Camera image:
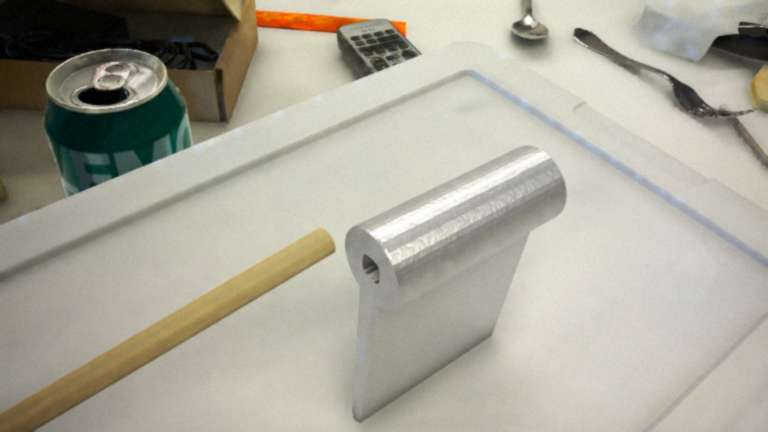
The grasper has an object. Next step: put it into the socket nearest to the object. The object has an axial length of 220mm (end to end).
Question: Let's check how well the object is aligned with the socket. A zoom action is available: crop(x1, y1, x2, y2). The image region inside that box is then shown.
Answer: crop(210, 110, 440, 340)
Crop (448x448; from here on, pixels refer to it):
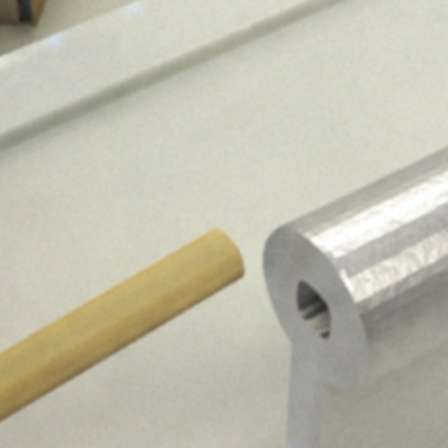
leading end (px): (231, 250)
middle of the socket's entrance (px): (313, 309)
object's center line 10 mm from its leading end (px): (149, 299)
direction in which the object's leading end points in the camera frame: [0.81, -0.48, 0.35]

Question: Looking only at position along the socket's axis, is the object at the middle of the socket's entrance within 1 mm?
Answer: no
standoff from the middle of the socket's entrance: 6 mm
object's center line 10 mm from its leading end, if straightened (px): (149, 290)
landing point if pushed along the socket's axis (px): (279, 228)

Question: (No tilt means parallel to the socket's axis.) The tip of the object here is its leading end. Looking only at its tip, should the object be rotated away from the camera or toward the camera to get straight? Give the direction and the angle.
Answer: Away from the camera, 8°

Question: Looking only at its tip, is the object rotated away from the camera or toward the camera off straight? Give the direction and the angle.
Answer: Toward the camera, 8°

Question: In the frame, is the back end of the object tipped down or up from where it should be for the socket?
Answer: down
